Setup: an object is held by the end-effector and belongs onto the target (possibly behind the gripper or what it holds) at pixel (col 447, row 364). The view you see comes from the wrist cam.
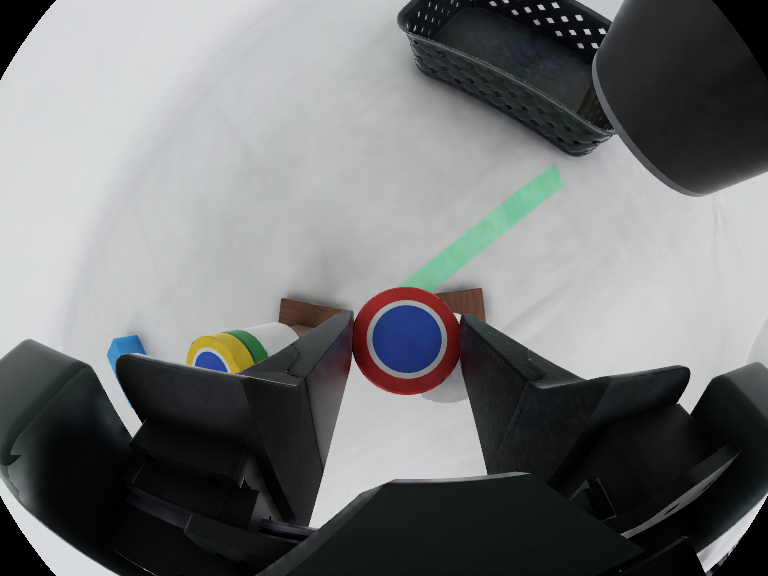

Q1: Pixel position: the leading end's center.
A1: (404, 345)
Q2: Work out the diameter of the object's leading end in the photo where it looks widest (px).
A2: 100
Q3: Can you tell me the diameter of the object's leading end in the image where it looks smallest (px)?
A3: 97
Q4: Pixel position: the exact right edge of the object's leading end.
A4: (454, 348)
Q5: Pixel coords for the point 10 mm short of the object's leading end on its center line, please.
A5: (406, 340)
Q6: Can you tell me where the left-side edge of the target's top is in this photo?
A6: (403, 363)
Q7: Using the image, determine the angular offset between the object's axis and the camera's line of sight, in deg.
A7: 12.1
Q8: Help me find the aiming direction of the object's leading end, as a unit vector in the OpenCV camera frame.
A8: [-0.01, 0.38, 0.93]
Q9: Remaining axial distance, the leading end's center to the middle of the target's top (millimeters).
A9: 16 mm
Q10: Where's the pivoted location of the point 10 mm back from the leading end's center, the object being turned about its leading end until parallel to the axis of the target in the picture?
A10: (400, 350)
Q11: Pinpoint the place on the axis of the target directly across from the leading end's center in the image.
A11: (447, 374)
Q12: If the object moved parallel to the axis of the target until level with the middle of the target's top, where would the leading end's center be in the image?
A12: (409, 338)
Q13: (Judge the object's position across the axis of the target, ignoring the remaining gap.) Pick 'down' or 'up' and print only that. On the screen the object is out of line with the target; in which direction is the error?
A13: up
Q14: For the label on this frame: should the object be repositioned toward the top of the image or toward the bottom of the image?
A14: Bottom
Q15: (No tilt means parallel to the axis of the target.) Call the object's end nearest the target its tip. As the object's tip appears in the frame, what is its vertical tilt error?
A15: Tip tilted down
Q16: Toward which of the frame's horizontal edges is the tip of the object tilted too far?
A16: Toward the bottom edge
